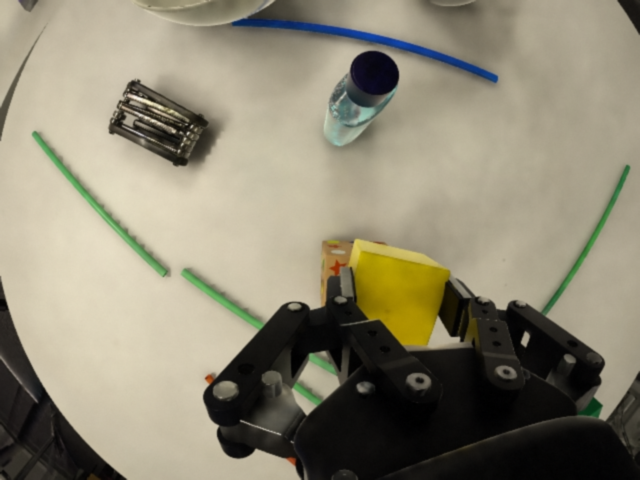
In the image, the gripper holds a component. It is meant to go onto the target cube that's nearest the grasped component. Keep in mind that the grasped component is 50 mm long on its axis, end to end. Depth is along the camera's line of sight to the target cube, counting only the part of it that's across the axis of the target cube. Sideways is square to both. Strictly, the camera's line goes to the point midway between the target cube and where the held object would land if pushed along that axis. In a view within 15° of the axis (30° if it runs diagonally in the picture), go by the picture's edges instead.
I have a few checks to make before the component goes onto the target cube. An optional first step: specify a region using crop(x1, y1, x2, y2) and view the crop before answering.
crop(270, 190, 490, 410)
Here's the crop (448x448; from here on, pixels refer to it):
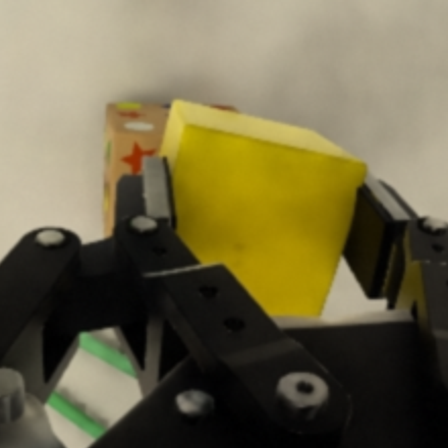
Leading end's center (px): [227, 186]
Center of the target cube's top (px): [186, 212]
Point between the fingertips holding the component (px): [244, 189]
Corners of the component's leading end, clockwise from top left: [172, 97], [315, 130], [275, 266], [137, 239]
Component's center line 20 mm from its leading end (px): [237, 204]
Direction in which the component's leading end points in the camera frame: [0.05, -0.14, 0.99]
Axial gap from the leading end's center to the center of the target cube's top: 5 mm
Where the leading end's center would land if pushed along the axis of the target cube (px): [224, 181]
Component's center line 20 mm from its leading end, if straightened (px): [241, 208]
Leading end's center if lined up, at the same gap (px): [188, 217]
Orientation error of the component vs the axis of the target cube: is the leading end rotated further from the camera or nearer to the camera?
Further
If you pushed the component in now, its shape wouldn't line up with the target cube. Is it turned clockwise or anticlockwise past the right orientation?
It's turned clockwise past it.
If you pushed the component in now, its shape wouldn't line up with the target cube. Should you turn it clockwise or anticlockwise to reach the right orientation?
Turn it anticlockwise.
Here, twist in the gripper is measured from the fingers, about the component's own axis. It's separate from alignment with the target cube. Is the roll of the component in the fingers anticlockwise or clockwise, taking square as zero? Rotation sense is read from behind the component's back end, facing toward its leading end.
Clockwise
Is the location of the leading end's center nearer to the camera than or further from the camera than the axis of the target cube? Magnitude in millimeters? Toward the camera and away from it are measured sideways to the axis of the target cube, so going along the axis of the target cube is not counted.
4 mm nearer
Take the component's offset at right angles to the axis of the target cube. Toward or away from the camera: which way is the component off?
Toward the camera
